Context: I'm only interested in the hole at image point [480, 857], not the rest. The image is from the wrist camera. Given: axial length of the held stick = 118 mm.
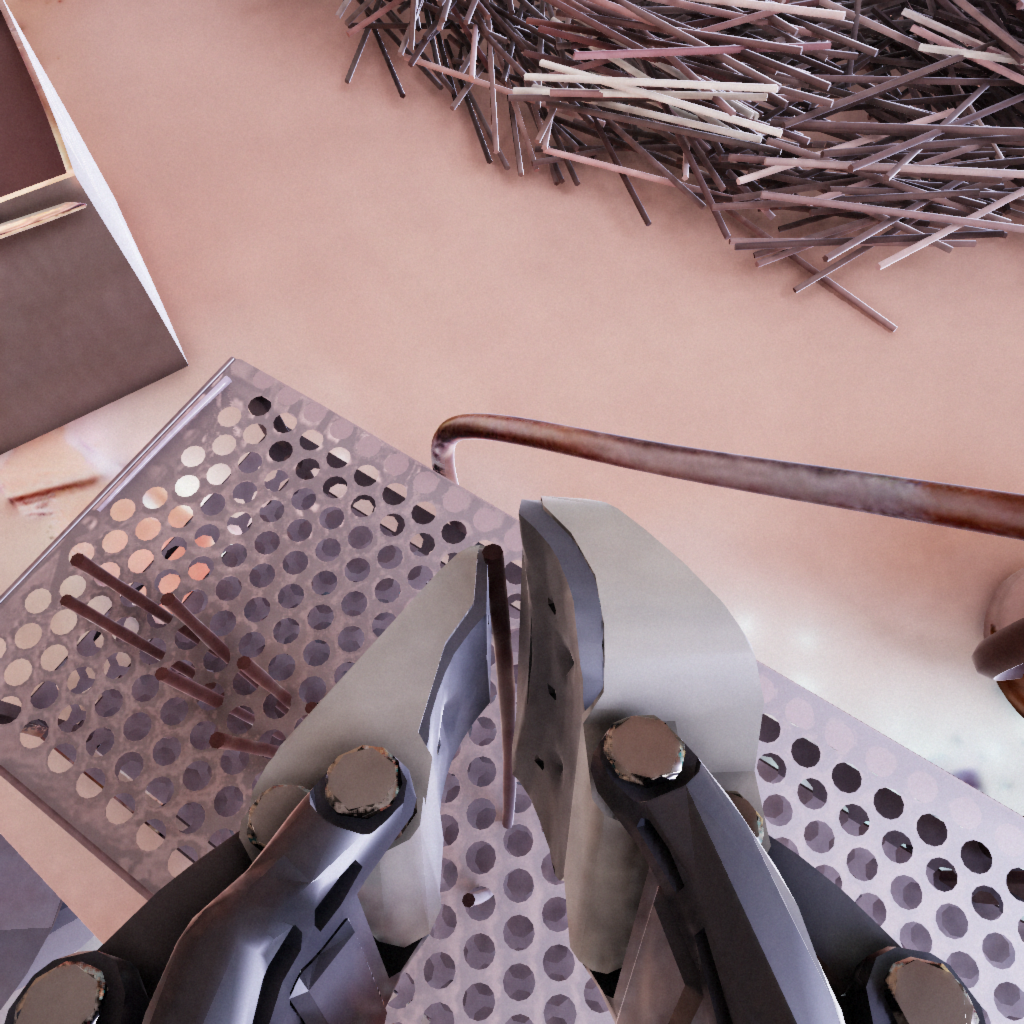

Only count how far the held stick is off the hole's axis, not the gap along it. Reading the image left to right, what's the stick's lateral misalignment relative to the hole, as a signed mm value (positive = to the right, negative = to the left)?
+7.2 mm
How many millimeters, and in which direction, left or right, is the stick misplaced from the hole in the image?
7.2 mm, right
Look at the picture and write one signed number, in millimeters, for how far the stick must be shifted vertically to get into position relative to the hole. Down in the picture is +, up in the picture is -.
+8.1 mm
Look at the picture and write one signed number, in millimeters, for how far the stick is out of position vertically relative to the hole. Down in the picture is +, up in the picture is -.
-8.1 mm
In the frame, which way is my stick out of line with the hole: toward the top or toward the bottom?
top
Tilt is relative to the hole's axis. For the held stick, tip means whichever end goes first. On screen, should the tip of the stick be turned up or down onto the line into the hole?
up
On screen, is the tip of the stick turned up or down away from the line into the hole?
down
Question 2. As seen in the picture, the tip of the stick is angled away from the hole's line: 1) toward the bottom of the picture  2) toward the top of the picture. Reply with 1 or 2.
1
